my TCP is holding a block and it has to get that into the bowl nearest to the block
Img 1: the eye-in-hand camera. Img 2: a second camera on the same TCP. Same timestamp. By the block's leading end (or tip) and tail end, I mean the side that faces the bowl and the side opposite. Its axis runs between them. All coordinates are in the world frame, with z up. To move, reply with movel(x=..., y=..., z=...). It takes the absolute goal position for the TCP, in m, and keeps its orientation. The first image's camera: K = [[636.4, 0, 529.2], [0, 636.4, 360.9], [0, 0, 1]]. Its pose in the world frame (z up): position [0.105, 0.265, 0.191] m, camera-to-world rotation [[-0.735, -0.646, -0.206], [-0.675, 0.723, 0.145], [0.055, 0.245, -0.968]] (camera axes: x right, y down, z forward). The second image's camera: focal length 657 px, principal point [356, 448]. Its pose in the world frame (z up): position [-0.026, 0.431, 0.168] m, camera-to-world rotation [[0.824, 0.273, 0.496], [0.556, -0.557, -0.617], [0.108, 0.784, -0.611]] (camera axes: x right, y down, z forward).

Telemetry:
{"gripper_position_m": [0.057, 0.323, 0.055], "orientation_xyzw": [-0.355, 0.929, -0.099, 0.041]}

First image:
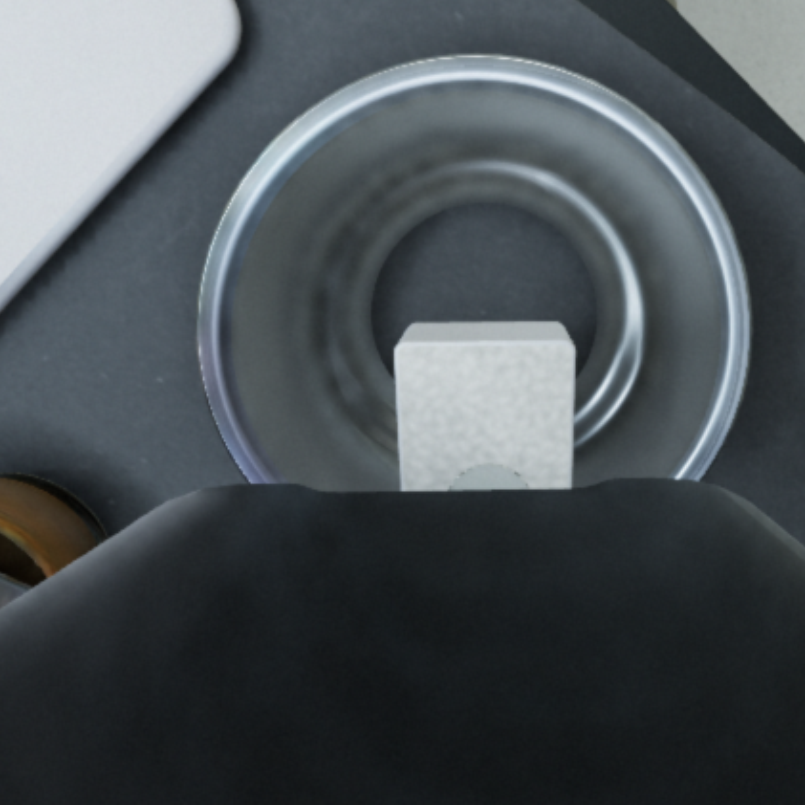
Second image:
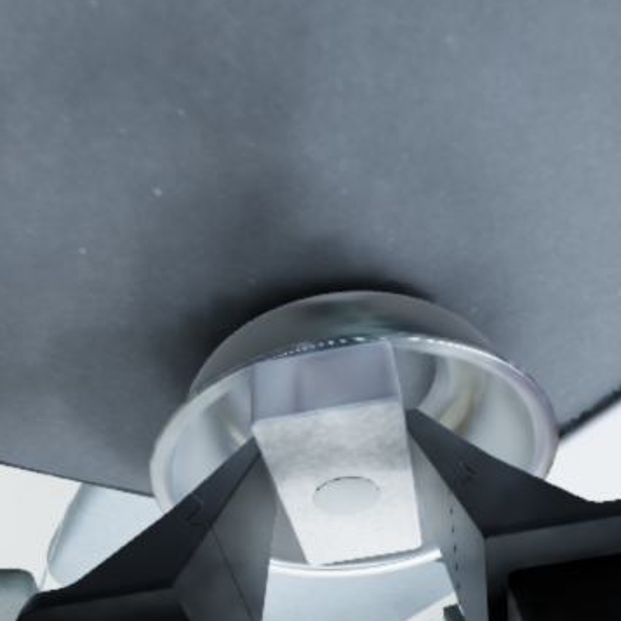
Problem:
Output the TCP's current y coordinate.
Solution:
0.323 m

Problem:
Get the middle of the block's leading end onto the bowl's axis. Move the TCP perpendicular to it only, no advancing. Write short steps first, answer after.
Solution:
Now at [0.057, 0.323, 0.055]
Move by [0.018, -0.019, 0.000]
x: 0.057 + 0.018 = 0.075
y: 0.323 - 0.019 = 0.304
z: 0.055 + 0.000 = 0.055
So: movel(x=0.075, y=0.304, z=0.055)
